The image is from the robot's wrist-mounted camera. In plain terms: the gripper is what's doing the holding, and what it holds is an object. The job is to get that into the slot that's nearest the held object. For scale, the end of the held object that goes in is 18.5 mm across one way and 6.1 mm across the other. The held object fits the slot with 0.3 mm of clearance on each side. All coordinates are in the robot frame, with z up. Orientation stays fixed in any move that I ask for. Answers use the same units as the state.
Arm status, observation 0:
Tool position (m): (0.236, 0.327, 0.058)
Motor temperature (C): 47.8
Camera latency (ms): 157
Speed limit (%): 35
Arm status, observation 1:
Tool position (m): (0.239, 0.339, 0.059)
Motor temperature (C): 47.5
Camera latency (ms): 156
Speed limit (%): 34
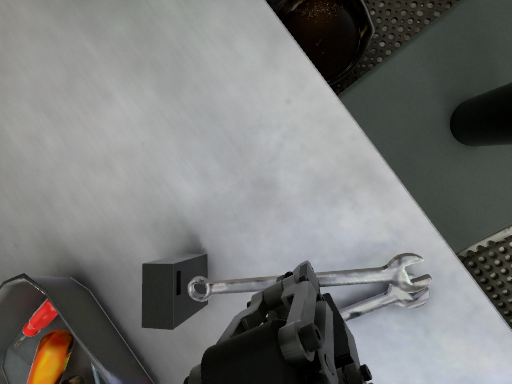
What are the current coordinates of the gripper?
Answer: (0.239, 0.339, 0.059)
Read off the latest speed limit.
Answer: 34%
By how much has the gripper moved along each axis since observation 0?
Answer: (0.003, 0.012, 0.001)
